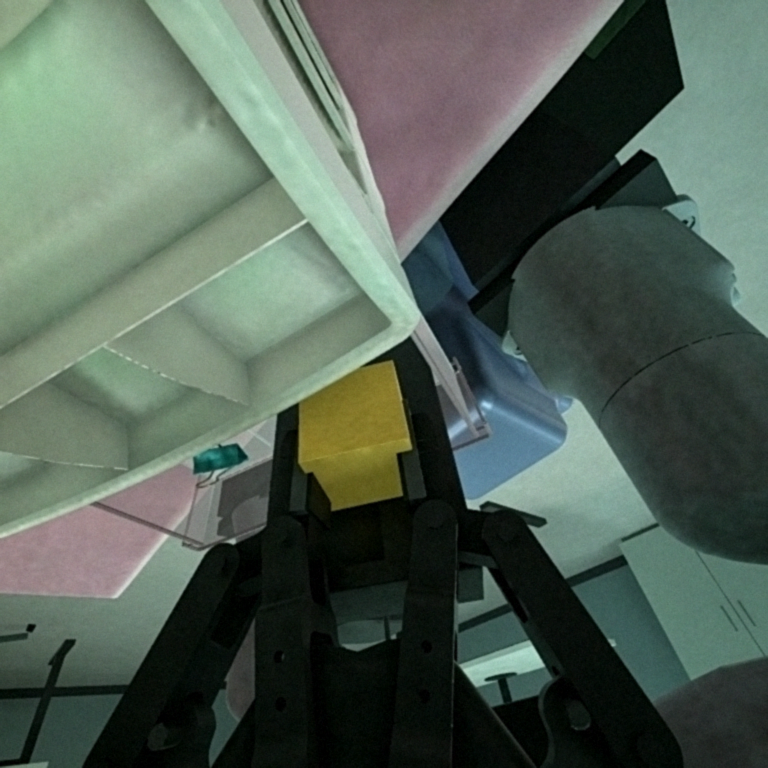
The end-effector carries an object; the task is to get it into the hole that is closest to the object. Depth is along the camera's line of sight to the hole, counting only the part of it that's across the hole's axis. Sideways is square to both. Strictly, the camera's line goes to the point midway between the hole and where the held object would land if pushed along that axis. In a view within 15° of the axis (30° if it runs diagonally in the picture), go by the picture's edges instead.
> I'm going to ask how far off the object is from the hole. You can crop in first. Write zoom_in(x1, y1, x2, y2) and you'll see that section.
zoom_in(220, 300, 540, 620)
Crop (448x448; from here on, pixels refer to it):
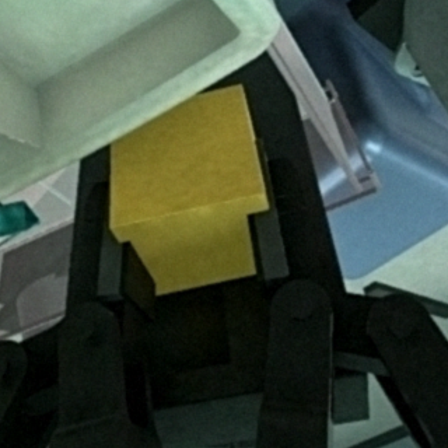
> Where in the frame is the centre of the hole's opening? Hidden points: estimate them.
(156, 304)
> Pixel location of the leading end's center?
(211, 225)
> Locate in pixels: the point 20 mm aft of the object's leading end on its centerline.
(195, 186)
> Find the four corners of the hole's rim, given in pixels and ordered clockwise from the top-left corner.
(93, 255), (217, 231), (230, 362), (85, 388)
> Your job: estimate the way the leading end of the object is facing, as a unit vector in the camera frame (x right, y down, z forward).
[0.19, 0.65, 0.73]
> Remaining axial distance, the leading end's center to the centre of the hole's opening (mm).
2.5 mm
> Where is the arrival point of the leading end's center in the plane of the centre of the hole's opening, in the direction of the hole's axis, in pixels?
(213, 230)
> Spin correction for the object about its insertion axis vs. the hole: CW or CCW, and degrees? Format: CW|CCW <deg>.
CW 2
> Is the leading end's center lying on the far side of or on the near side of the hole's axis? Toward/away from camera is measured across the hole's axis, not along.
far side
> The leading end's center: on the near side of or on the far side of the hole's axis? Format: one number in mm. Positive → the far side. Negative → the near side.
11.3
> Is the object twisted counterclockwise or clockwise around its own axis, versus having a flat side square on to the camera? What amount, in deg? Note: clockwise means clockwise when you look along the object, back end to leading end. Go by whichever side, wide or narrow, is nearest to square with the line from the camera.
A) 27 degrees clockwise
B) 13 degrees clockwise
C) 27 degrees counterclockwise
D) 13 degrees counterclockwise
B
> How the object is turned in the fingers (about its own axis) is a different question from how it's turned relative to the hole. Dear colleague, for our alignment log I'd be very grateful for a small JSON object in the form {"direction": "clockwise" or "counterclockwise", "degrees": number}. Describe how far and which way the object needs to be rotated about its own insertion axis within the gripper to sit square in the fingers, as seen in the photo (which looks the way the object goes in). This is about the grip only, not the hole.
{"direction": "clockwise", "degrees": 6}
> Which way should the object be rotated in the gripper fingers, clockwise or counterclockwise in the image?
Clockwise
